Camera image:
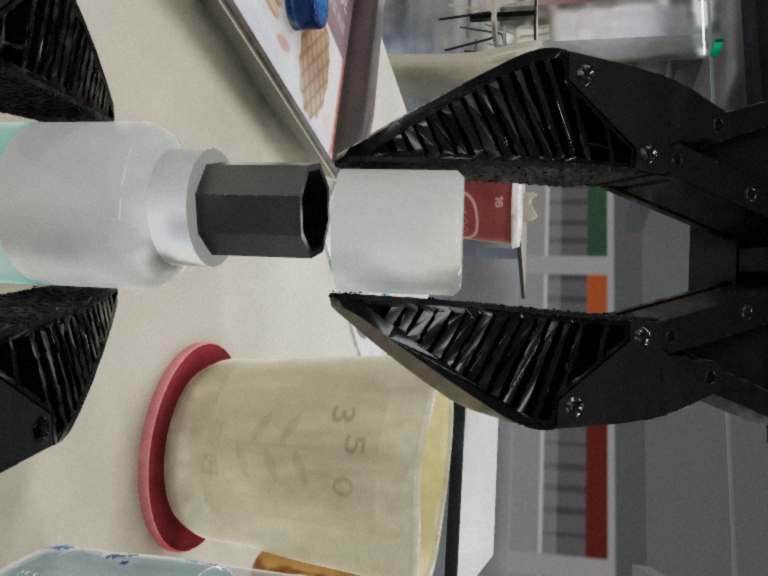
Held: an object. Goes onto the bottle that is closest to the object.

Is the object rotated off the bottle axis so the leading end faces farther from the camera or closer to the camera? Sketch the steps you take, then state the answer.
If it were straight, the object would be seen about 74° from end-on
It's seen about 80° from end-on
Its back end leans 80 - 74 = 6° farther from the camera, so its leading end points closer to the camera
Answer: Closer
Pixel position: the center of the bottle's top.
(315, 210)
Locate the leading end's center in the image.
(342, 230)
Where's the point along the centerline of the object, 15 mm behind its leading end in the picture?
(410, 232)
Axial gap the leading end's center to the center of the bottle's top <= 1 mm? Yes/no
No
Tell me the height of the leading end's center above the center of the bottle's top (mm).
6.2
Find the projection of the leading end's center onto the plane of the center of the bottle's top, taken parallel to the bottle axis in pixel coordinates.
(315, 230)
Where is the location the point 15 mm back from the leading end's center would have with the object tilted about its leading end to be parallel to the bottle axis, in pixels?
(408, 232)
